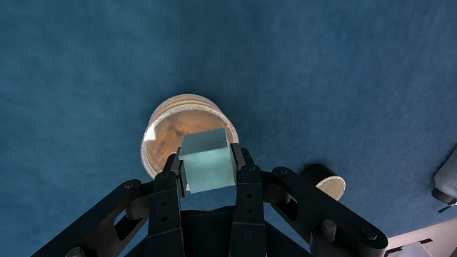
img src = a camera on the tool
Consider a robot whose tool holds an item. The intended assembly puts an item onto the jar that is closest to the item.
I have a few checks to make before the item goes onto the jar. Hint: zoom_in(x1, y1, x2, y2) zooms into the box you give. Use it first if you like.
zoom_in(90, 27, 320, 257)
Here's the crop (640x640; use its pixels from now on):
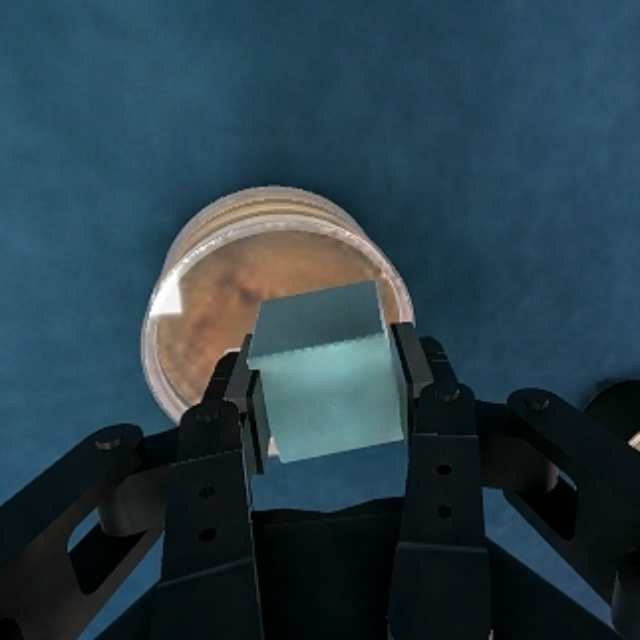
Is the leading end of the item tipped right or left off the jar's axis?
right
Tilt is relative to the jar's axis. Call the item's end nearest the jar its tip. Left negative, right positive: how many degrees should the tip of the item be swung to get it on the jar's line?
-10°
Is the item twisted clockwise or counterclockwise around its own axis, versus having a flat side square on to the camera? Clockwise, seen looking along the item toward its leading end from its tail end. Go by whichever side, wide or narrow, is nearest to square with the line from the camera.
counterclockwise
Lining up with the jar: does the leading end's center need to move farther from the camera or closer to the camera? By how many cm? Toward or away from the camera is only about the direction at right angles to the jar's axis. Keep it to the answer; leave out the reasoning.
farther, 0.43 cm
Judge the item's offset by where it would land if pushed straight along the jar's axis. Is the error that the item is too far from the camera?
No
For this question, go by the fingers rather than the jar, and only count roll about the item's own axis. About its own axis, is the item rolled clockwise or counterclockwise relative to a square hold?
counterclockwise
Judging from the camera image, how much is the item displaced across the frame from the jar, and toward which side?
14.0 mm toward the right
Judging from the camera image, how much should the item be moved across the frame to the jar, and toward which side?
14.0 mm toward the left
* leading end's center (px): (329, 338)
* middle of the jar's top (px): (287, 350)
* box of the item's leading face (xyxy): [257, 277, 395, 394]
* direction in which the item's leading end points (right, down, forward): [-0.10, -0.45, 0.89]
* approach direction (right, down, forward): [-0.26, -0.39, 0.88]
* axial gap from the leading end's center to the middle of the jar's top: 0.79 cm
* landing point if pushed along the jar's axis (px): (325, 327)
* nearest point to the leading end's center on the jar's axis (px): (289, 362)
